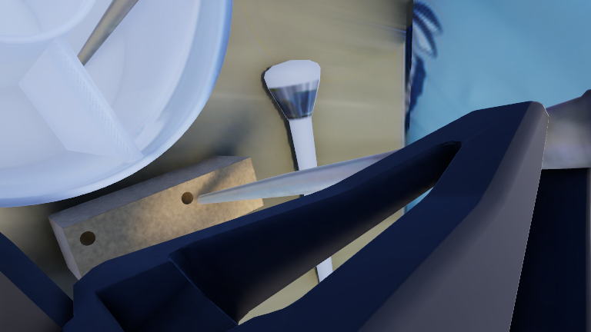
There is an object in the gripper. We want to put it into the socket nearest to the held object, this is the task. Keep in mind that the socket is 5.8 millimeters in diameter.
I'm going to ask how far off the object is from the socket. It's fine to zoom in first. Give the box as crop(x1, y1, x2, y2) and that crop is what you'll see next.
crop(150, 160, 250, 260)
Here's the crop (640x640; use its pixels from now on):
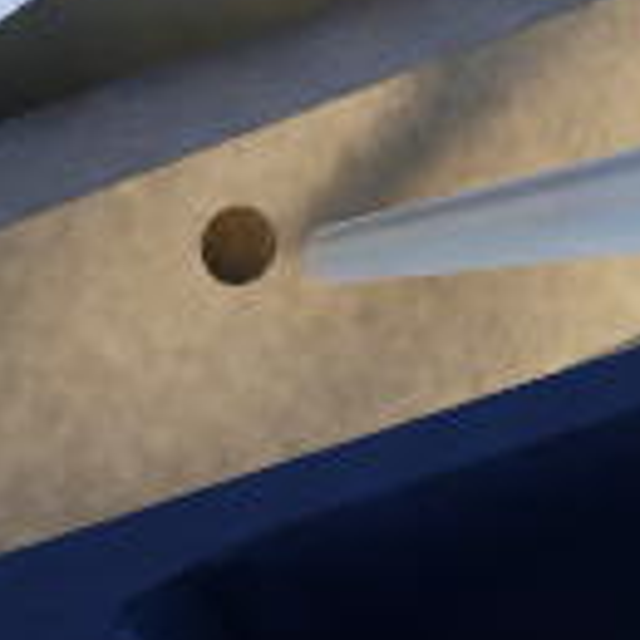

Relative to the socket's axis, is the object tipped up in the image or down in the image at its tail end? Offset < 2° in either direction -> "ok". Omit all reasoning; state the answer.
up

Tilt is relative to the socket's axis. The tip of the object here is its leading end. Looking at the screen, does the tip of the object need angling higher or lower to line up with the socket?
Higher

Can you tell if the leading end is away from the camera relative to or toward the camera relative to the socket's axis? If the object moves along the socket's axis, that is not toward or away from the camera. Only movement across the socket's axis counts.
away

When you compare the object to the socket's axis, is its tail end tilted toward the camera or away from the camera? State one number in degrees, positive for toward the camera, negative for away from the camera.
+4

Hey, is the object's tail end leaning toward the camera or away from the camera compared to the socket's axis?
toward
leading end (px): (322, 256)
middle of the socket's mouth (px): (238, 245)
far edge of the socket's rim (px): (275, 253)
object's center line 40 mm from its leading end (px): (600, 208)
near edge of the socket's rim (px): (201, 236)
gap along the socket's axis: 0.009 m
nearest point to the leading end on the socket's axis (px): (292, 257)
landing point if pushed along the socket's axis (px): (267, 244)
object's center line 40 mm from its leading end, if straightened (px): (617, 323)
